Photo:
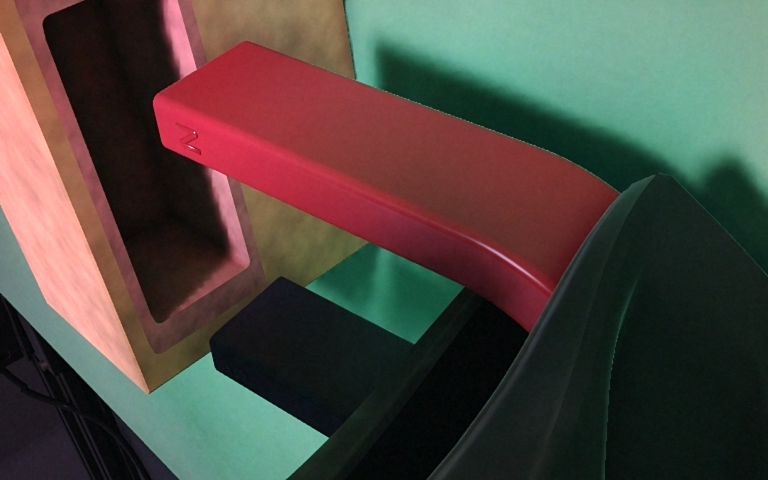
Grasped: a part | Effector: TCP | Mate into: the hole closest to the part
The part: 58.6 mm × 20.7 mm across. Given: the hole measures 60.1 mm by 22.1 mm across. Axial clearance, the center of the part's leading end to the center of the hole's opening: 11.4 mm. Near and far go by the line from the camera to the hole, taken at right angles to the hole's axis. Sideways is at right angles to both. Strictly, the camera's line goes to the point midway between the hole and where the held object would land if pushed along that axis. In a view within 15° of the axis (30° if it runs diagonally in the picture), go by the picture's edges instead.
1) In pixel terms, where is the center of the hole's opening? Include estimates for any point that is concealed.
(161,161)
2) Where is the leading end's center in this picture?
(227,218)
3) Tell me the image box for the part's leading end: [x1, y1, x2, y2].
[149, 36, 283, 370]
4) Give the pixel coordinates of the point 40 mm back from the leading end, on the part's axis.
(426,315)
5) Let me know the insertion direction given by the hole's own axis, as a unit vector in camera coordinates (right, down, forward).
[-0.69, -0.37, 0.62]
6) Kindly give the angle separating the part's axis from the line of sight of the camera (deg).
54 degrees
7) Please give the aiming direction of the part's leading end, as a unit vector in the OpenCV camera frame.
[-0.81, -0.37, 0.45]
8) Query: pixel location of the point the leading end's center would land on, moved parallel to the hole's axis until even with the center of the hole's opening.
(190,195)
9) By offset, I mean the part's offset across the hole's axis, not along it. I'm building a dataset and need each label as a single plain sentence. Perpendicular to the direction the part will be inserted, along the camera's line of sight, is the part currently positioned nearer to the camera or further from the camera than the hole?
It is positioned further from the camera.
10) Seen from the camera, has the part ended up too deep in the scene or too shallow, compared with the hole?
Too deep
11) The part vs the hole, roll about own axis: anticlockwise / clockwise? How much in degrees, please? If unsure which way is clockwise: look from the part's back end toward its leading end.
clockwise, 1 degree
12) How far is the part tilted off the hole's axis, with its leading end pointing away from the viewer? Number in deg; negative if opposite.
-12
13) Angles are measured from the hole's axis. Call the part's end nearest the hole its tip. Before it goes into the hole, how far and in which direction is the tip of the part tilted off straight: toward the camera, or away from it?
12° toward the camera
